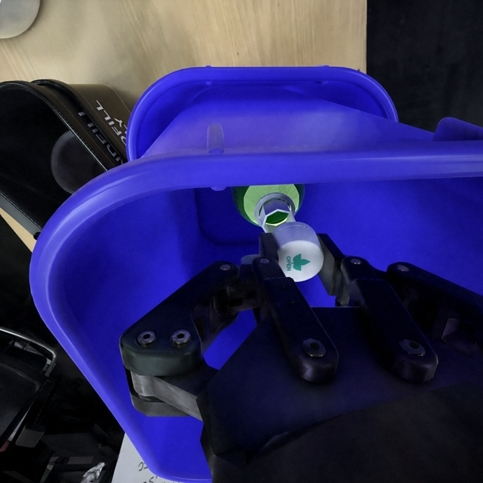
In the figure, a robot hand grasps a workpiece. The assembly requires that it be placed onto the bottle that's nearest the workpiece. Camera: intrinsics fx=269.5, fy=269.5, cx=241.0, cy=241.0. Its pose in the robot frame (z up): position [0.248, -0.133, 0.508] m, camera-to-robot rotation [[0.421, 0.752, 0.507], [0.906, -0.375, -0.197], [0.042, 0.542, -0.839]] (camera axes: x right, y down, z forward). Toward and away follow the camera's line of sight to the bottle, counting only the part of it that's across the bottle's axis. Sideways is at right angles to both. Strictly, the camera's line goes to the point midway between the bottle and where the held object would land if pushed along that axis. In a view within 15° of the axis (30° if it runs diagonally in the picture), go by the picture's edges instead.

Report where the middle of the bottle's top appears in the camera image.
(278, 224)

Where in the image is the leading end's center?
(292, 242)

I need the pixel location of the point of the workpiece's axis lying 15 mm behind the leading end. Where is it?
(296, 256)

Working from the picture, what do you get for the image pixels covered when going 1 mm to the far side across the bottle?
1.2

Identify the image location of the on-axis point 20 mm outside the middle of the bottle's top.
(283, 239)

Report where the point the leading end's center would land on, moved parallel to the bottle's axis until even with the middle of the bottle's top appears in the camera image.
(284, 220)

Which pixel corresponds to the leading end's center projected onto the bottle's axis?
(285, 246)

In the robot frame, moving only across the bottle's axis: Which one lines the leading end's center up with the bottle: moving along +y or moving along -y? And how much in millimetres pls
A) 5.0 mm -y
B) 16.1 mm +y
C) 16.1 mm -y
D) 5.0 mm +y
A

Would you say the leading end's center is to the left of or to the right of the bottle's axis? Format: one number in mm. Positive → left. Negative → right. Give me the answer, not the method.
-4.9

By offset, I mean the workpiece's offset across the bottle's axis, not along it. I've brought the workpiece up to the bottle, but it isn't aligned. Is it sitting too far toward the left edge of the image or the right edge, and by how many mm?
The right edge, 4.9 mm

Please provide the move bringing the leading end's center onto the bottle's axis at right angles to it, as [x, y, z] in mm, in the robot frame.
[1.5, -5.0, 0.0]

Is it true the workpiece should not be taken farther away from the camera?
No

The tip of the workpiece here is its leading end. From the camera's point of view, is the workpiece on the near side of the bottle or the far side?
The near side.

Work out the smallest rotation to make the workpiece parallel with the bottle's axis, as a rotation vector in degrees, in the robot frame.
[-3, 0, 0]
